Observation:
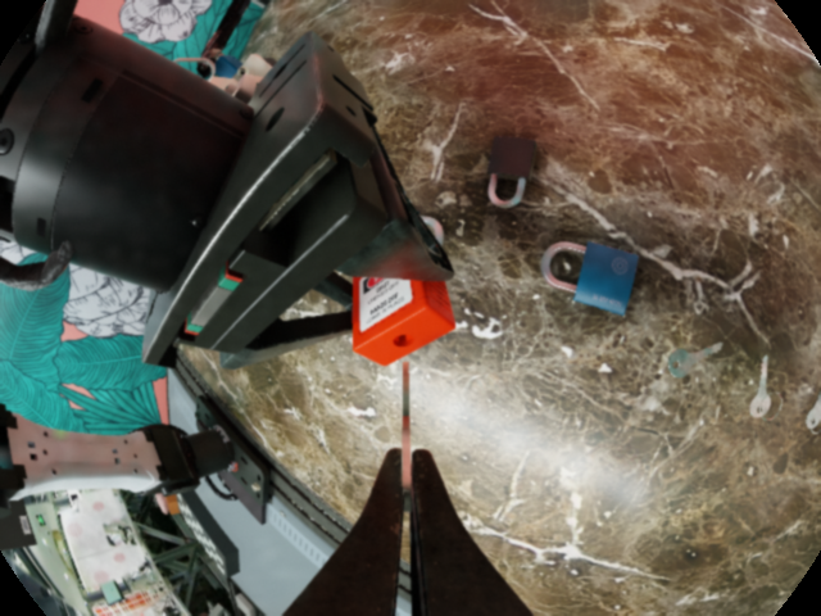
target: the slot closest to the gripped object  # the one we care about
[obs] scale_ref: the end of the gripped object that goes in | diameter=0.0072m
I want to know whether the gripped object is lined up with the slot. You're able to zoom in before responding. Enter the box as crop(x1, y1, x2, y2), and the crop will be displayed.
crop(330, 290, 480, 440)
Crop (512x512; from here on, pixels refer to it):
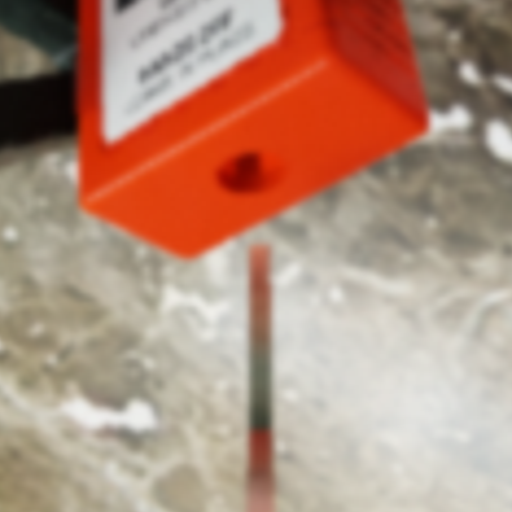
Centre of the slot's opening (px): [252, 173]
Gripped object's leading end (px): [260, 252]
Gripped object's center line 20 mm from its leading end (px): [261, 390]
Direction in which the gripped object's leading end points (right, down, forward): [-0.02, -0.54, 0.84]
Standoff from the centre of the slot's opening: 10 mm
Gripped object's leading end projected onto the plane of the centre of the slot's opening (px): [250, 175]
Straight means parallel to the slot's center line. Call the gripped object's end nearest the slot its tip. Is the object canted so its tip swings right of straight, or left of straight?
Right
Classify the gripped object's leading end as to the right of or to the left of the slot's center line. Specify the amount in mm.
0 mm
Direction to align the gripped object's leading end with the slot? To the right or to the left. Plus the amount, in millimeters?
0 mm
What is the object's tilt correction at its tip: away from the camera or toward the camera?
The tip needs 18° toward the camera.
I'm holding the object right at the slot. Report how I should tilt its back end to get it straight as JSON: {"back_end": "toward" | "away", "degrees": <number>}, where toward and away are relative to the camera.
{"back_end": "away", "degrees": 18}
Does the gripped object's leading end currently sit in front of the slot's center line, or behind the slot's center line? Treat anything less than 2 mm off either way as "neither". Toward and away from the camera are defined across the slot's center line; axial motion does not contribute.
neither
